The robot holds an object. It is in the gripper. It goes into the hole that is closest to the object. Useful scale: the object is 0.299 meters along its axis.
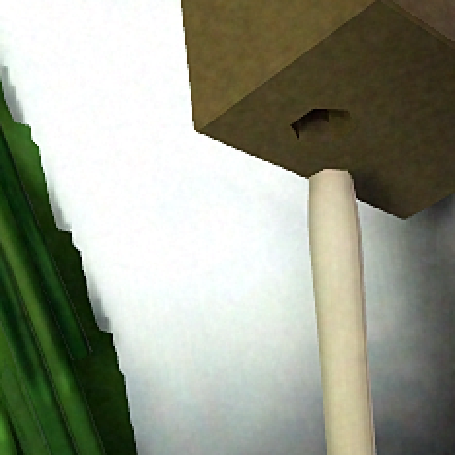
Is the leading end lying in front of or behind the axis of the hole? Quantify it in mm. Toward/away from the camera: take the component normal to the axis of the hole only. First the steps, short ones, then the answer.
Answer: Leading end at [330, 170], hole at [323, 126]
Gap along the axis ≈ 7.1 mm
Pushed straight in, it lands at [322, 125]
Its miss has a component of 0.9 px toward the viewer
Scale that way ≈ 4.15 px/mm
Offset = 0.9 / 4.15 = 0.2 mm
So: In front, 0.2 mm

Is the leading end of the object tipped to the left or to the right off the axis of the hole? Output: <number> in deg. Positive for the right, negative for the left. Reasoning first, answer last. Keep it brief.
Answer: Leading end at [330, 170]
30 mm back along its center line: [347, 391]
If it were straight, that would be at [366, 384]
The difference has a component of 20.0 px to the left
At about 8.3 px/mm, that's 20.0 / 8.3 = 2.4 mm
Its rear end leans asin(2.4 / 30) = 5° that way, so its leading end points to the right
So: 5

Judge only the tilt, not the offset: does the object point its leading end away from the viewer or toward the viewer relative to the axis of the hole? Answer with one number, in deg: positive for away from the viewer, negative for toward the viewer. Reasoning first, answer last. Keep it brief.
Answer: If it were straight, the object would be seen about 59° from end-on
It's seen about 63° from end-on
Its rear end leans 63 - 59 = 4° away from the viewer, so its leading end points toward the viewer
So: -4

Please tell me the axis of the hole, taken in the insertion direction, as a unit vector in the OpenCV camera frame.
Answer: [-0.12, -0.91, 0.39]

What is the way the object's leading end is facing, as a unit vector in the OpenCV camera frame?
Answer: [-0.05, -0.95, 0.32]
